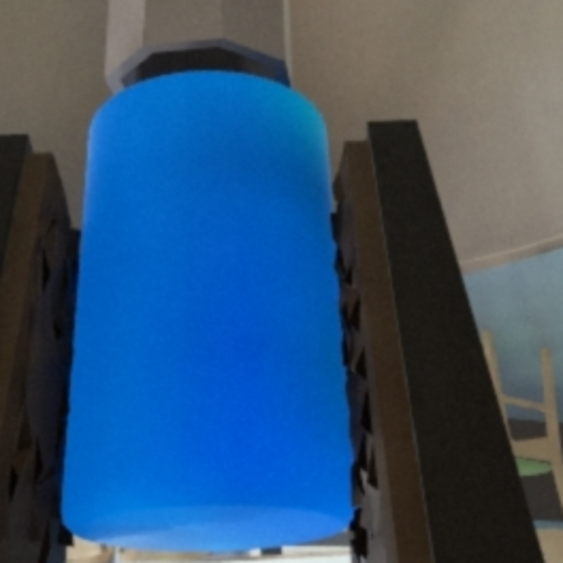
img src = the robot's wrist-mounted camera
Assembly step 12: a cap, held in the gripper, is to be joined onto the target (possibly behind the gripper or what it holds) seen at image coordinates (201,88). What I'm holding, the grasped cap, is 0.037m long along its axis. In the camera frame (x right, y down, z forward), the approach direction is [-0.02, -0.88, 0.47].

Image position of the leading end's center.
x=208, y=136
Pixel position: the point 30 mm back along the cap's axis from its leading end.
x=209, y=439
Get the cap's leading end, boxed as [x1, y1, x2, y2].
[89, 69, 326, 191]
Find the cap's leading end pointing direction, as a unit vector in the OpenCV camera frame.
[-0.02, -0.84, 0.55]
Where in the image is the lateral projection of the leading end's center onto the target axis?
x=201, y=114
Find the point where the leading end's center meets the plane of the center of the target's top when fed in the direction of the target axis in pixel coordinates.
x=208, y=111
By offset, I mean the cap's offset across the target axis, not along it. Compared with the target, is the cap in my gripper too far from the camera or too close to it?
It's too far from the camera.
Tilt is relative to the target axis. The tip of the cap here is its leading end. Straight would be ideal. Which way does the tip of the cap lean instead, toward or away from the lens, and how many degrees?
Away from the lens, 5.3°
